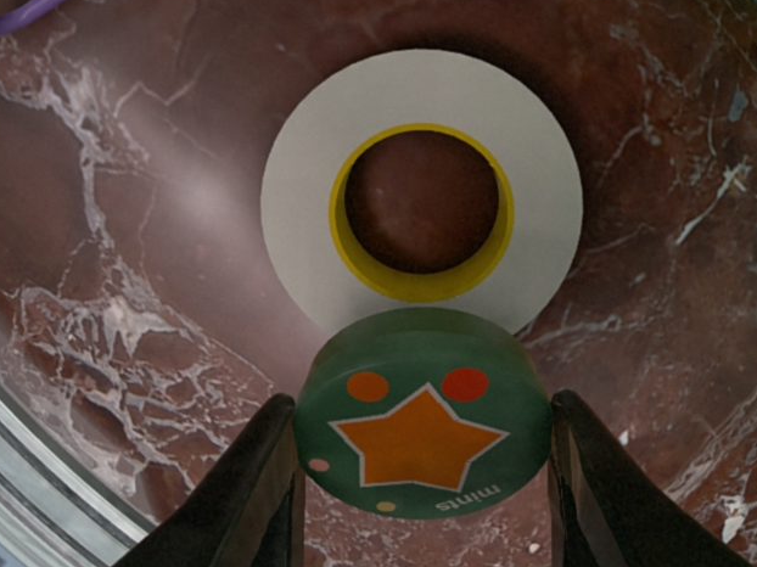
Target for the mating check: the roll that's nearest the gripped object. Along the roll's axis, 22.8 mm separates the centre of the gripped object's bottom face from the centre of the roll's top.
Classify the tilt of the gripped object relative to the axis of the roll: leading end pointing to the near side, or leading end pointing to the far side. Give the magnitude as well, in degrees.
Near side, 12°
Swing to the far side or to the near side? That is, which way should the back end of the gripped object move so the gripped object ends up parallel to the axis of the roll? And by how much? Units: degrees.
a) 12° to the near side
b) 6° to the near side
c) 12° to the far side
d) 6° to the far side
a
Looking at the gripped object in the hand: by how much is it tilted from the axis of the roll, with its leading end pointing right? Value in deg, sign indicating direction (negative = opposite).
-1
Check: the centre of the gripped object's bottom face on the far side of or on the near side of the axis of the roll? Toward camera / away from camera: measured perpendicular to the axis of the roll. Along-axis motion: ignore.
Far side
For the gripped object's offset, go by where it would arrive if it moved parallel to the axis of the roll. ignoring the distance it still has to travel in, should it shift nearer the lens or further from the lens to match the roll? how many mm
nearer the lens, 30.9 mm
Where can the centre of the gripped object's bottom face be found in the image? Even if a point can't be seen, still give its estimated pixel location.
(422, 395)
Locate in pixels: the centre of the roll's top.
(421, 216)
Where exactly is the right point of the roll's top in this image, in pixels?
(582, 217)
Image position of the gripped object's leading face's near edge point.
(424, 303)
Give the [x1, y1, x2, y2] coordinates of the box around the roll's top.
[261, 49, 582, 362]
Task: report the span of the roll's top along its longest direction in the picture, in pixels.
321 px
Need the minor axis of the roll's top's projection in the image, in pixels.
311 px
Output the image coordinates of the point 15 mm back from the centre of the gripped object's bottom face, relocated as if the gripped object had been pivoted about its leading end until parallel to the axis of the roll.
(422, 441)
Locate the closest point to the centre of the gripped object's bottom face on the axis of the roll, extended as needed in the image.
(420, 248)
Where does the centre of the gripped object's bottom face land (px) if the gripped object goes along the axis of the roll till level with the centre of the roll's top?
(422, 343)
